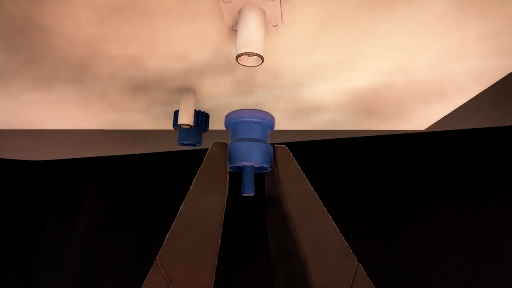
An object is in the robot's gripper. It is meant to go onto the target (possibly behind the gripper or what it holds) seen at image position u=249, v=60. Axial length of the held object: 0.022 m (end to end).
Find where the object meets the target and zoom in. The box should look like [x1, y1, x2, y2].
[130, 48, 370, 288]
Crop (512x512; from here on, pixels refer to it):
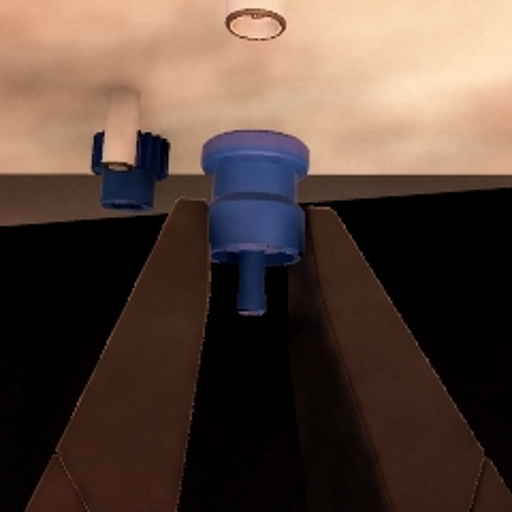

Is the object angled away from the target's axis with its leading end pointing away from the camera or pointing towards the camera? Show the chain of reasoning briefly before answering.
If it were straight, the object would be seen about 73° from end-on
It's seen about 69° from end-on
Its back end leans 73 - 69 = 4° towards the camera, so its leading end points away from the camera
=> Away

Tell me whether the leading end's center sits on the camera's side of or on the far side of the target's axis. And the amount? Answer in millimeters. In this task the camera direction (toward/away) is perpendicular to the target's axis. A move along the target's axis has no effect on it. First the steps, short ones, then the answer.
Leading end at [256, 148], target at [255, 27]
Gap along the axis ≈ 16.7 mm
Pushed straight on, it lands at [260, 33]
Its miss has a component of 5.8 px away from the camera
Scale that way ≈ 3.4 px/mm
Offset = 5.8 / 3.4 = 1.7 mm
=> Far side, 1.7 mm

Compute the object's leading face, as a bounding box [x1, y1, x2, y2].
[202, 128, 310, 166]

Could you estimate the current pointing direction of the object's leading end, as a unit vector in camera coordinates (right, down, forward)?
[0.02, -0.96, 0.27]

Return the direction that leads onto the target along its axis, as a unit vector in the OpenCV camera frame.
[0.04, -0.98, 0.21]

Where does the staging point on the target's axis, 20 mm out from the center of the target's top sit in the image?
[249, 169]

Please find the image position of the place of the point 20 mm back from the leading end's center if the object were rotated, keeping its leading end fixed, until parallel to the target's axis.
[249, 299]

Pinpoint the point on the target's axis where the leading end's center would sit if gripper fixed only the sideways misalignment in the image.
[250, 144]

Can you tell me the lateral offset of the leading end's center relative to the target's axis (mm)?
1.9 mm
